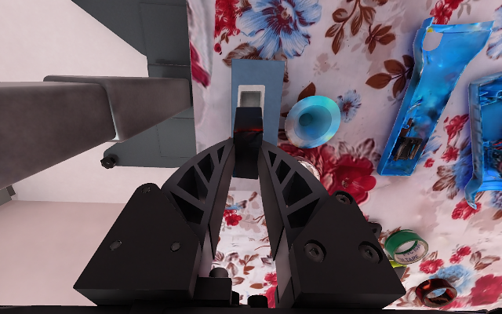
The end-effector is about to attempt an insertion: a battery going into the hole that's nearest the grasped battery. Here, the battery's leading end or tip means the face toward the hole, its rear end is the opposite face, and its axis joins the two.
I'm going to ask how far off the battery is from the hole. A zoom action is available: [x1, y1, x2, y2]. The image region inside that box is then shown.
[200, 90, 310, 200]
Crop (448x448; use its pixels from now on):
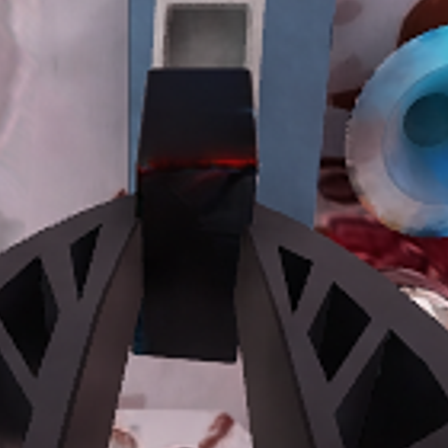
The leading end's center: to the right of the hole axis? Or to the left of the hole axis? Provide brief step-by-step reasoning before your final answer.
Leading end at (190, 174), hole at (201, 108)
Gap along the axis ≈ 40.3 mm
Pushed straight in, it lands at (190, 127)
Its miss has a component of 11.2 px left
Scale that way ≈ 4.44 px/mm
Offset = 11.2 / 4.44 = 2.5 mm
Answer: Left
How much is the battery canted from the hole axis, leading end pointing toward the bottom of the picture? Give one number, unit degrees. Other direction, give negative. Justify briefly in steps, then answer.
Leading end at (190, 174)
20 mm back along its center line: (188, 249)
If it were straight, that would be at (190, 208)
The difference has a component of 44.6 px toward the bottom of the picture
At about 6.05 px/mm, that's 44.6 / 6.05 = 7.4 mm
Its rear end leans asin(7.4 / 20) = 22° that way, so its leading end points toward the top of the picture
Answer: -22
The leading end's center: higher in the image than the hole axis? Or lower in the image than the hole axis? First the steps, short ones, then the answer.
Leading end at (190, 174), hole at (201, 108)
Gap along the axis ≈ 40.3 mm
Pushed straight in, it lands at (190, 127)
Its miss has a component of 18.6 px toward the bottom of the picture
Scale that way ≈ 4.44 px/mm
Offset = 18.6 / 4.44 = 4.2 mm
Answer: Lower
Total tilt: 22°
